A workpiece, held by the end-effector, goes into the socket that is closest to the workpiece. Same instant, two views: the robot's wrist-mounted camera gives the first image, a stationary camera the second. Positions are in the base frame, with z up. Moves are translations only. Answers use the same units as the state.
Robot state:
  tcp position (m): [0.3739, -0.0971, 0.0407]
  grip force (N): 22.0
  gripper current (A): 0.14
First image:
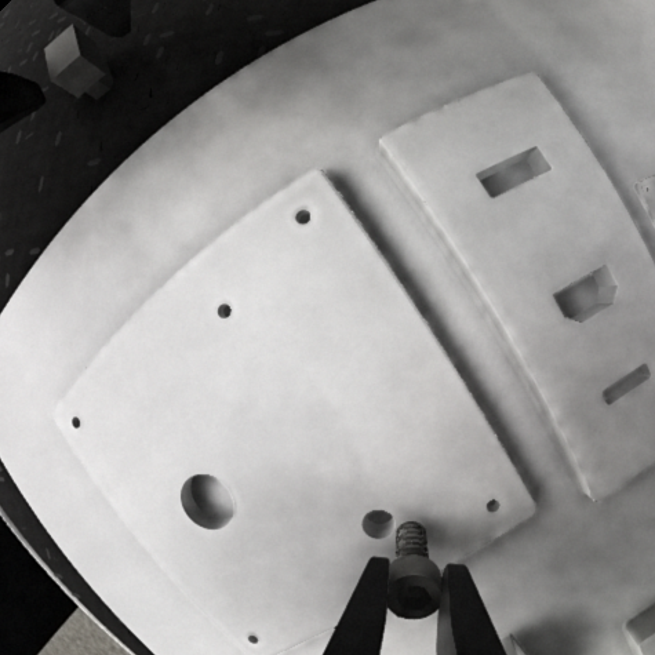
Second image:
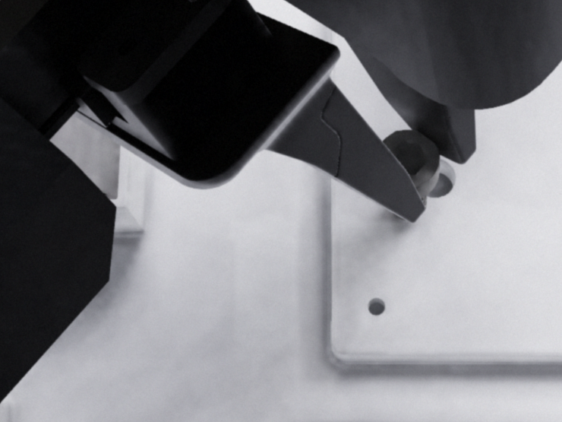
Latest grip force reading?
22.0 N
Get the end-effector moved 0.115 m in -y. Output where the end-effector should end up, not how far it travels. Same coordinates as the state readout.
[0.3739, -0.2121, 0.0407]
